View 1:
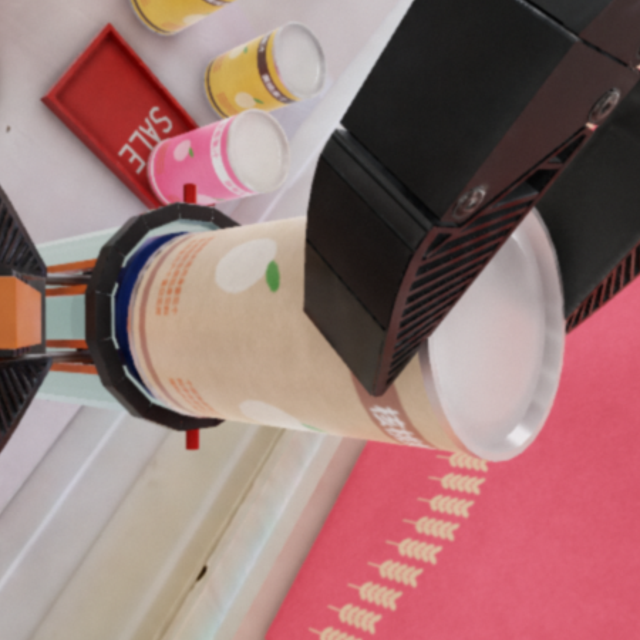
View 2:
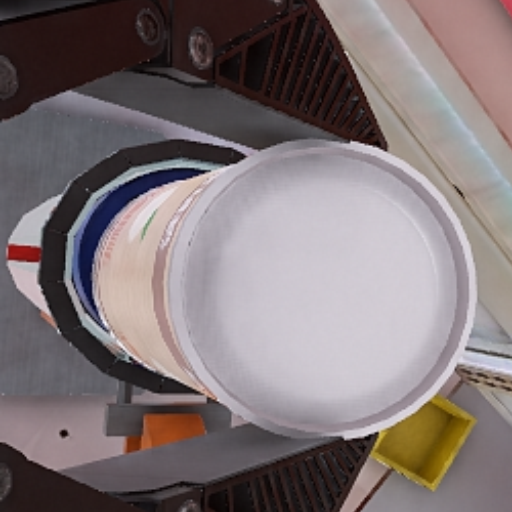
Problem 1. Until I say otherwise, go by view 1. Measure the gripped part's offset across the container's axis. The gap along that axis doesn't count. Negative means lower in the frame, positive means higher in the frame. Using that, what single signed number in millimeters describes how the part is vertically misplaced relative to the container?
-2.8 mm
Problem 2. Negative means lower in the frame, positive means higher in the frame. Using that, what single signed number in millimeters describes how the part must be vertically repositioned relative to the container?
+2.8 mm
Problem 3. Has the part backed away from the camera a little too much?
No
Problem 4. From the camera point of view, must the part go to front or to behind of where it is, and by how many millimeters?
To behind, 3.3 mm
